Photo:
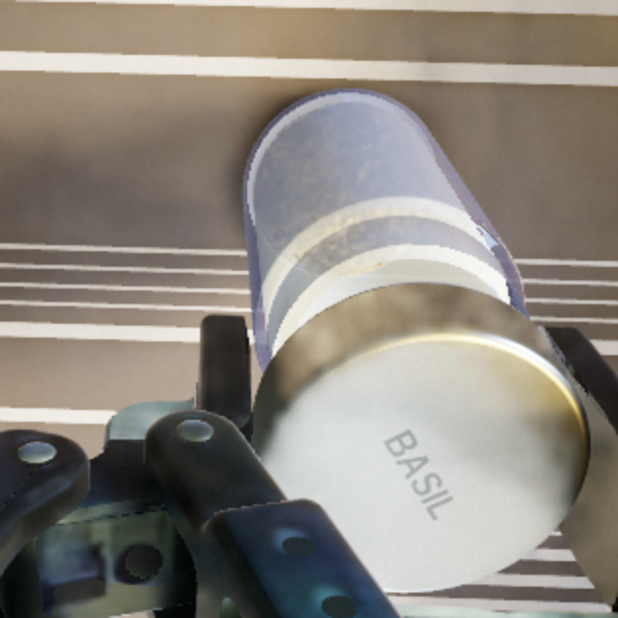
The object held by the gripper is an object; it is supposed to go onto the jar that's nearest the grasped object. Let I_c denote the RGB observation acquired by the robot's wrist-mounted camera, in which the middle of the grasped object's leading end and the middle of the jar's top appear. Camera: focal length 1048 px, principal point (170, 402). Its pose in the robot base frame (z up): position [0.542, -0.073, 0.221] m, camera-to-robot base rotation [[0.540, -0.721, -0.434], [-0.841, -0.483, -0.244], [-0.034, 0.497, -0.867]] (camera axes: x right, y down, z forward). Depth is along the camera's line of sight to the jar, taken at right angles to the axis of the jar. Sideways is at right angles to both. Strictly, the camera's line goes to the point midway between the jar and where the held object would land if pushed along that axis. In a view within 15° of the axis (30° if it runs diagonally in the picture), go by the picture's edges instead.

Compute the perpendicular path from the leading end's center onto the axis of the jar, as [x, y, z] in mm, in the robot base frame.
[3.2, 1.4, 0.0]
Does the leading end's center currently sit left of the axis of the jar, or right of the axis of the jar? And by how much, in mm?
left, 1.8 mm
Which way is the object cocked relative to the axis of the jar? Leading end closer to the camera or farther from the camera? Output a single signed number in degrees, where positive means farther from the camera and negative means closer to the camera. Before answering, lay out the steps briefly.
If it were straight, the object would be seen about 32° from end-on
It's seen about 36° from end-on
Its back end leans 36 - 32 = 4° farther from the camera, so its leading end points closer to the camera
So: -4
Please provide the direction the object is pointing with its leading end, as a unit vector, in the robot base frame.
[0.05, 0.05, -1.00]
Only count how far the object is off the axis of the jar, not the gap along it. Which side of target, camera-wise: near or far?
Far.
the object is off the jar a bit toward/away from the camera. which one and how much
away, 3.0 mm
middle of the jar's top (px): (389, 332)
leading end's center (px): (405, 417)
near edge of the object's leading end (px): (362, 289)
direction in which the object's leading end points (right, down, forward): [0.02, -0.55, 0.83]
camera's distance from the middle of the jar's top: 17.3 cm
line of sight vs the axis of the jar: 28°
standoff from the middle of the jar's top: 21.3 mm
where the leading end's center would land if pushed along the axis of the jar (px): (384, 351)
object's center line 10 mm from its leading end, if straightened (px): (416, 454)
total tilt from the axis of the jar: 4°
